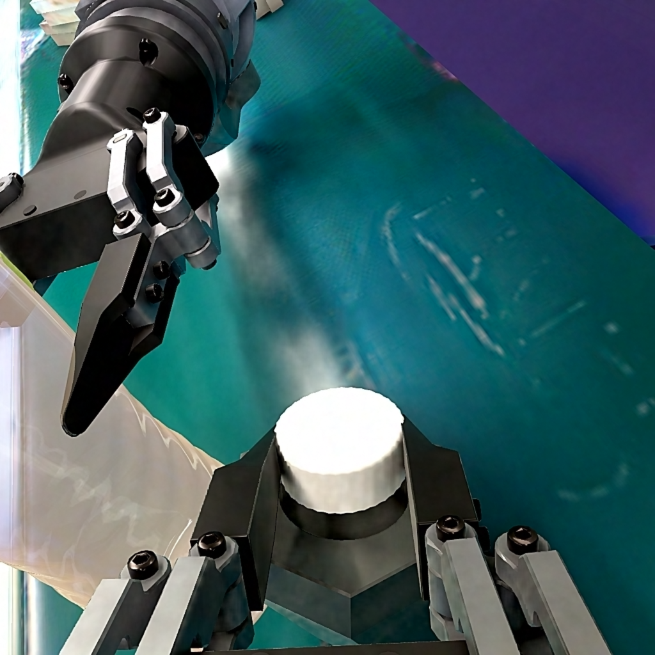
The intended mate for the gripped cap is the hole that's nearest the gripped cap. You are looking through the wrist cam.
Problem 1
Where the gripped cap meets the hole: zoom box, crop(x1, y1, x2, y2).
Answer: crop(180, 375, 460, 655)
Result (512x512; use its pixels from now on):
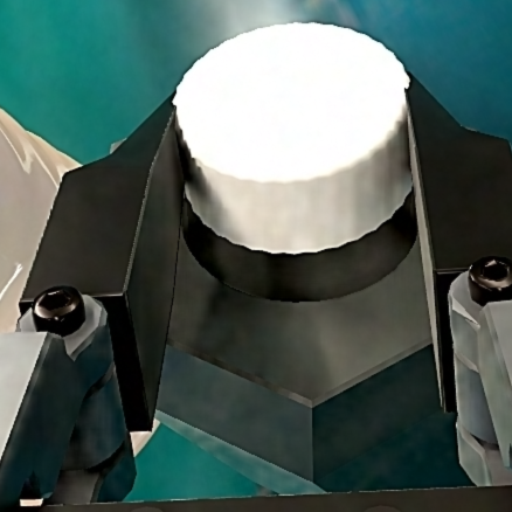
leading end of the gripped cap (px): (299, 166)

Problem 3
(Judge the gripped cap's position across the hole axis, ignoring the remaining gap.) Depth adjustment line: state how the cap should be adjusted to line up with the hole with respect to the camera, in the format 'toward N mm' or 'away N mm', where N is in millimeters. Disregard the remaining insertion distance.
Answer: away 1.9 mm

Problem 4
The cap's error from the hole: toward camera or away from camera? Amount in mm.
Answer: Toward camera, 1.9 mm.
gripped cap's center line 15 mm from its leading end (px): (290, 92)
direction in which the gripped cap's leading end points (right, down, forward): [0.11, 0.85, 0.51]

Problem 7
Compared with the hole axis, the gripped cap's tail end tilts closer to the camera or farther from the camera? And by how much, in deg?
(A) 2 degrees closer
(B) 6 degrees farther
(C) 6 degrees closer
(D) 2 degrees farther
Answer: A

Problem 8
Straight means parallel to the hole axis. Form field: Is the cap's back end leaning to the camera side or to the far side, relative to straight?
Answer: The back end leans 2° to the camera side.

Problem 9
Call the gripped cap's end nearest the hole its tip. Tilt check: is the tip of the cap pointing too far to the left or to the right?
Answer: right

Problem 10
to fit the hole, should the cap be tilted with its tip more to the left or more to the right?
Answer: left
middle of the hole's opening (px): (300, 210)
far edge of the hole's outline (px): (298, 132)
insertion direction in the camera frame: [0.03, 0.87, 0.49]
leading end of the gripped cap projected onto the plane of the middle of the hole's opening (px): (300, 218)
